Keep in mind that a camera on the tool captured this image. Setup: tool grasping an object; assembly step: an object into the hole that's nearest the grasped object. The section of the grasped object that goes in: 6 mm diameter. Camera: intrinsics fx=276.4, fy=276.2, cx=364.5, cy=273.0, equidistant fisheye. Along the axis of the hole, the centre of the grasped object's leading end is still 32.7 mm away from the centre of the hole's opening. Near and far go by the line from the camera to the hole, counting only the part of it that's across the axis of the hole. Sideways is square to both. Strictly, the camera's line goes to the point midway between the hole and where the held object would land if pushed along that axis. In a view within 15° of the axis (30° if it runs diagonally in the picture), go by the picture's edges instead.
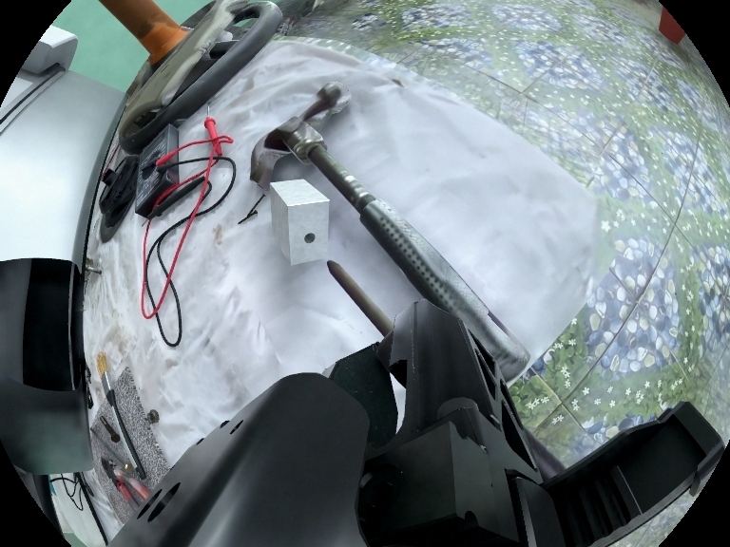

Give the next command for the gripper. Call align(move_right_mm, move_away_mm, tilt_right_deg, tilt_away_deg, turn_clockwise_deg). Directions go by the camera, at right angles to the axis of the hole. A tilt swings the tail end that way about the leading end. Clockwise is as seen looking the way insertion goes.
align(-0.2, 3.8, -2, -6, 0)
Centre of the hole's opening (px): (309, 238)
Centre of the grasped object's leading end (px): (329, 262)
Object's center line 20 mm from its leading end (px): (351, 288)
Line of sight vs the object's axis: 46 degrees
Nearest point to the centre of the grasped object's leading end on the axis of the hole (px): (332, 267)
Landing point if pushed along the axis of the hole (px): (306, 233)
